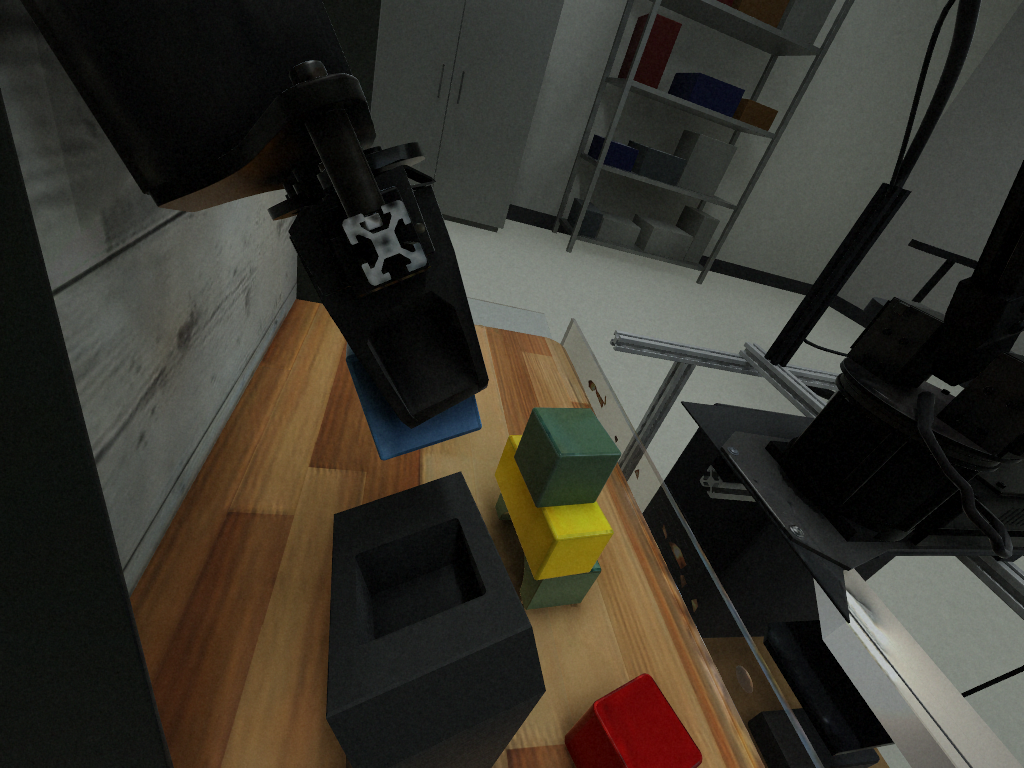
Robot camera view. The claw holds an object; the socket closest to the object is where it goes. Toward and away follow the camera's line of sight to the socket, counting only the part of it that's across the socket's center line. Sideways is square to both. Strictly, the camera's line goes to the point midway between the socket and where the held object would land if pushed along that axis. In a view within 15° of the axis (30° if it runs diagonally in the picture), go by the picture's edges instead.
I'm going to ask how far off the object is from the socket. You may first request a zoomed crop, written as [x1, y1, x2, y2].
[240, 348, 660, 768]
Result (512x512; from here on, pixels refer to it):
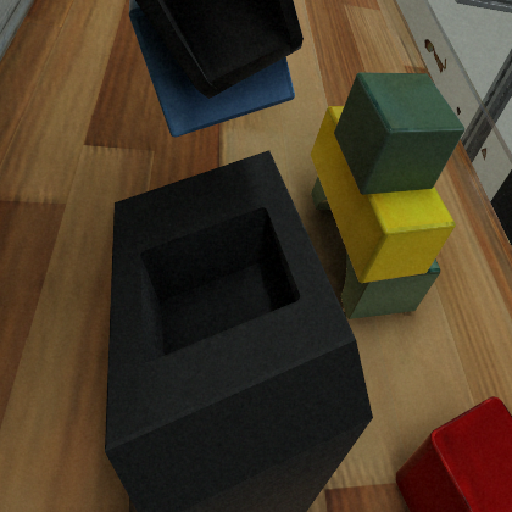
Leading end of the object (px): (226, 94)
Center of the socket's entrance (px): (214, 273)
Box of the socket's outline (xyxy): [140, 205, 301, 364]
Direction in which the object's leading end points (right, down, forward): [0.18, 0.91, 0.38]
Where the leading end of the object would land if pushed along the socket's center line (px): (259, 210)
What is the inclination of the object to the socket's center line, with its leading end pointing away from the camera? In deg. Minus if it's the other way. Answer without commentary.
-1.2
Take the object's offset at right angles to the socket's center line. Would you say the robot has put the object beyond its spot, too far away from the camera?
Yes
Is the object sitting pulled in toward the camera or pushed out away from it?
Pushed out away from the camera, 16.1 mm.
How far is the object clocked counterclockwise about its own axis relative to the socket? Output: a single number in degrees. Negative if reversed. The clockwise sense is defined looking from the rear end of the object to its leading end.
-0.5
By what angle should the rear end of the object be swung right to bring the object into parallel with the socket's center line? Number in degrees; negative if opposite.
0.5
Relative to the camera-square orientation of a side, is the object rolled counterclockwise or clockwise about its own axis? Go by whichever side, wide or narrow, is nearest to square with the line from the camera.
Counterclockwise
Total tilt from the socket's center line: 1.3°
